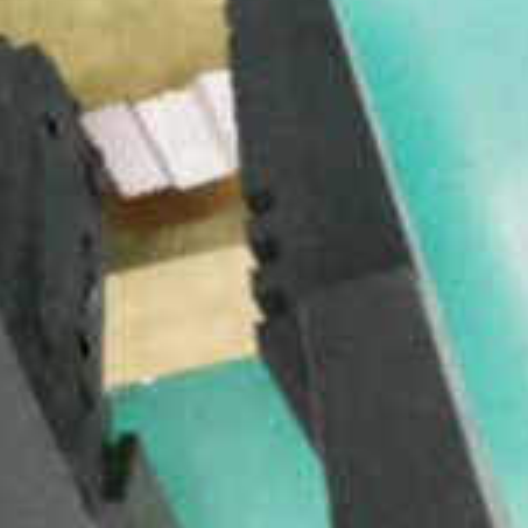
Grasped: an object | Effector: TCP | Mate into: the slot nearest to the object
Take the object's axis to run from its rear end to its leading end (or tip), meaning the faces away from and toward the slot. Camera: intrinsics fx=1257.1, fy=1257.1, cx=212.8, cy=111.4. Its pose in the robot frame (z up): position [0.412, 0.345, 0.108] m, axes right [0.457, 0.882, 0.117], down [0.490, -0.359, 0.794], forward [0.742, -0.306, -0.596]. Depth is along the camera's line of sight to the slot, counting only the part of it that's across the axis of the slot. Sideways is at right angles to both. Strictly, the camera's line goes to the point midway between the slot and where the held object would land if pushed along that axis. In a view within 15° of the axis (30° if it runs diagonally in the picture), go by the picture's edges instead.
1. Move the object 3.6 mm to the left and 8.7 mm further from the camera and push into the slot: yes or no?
No. Tilt the object's rear end 14 degrees nearer to the camera, pivoting on its leading end. Then make that move, and push it straight in.
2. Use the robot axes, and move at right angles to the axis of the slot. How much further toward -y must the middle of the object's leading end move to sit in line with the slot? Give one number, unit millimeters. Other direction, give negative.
5.8
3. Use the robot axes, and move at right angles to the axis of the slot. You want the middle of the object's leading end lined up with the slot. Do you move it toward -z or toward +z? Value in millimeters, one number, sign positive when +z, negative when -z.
-7.3
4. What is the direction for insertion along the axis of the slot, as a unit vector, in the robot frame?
[0.98, -0.22, 0.00]
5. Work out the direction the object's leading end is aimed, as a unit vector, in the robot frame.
[0.97, -0.14, 0.22]
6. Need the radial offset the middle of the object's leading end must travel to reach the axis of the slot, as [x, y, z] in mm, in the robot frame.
[-1.3, -5.8, -7.3]
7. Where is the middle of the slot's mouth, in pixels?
[178, 185]
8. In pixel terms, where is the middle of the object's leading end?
[213, 166]
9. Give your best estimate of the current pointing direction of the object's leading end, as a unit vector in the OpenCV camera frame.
[0.34, 0.70, 0.63]
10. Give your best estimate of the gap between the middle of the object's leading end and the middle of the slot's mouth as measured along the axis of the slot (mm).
12.5 mm
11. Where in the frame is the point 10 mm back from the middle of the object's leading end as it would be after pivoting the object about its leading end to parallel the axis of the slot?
[181, 100]
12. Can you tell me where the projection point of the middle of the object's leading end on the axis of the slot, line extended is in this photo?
[140, 115]
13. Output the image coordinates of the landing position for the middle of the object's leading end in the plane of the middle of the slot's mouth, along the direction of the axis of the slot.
[246, 236]
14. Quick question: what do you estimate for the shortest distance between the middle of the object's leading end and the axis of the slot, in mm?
9.4 mm
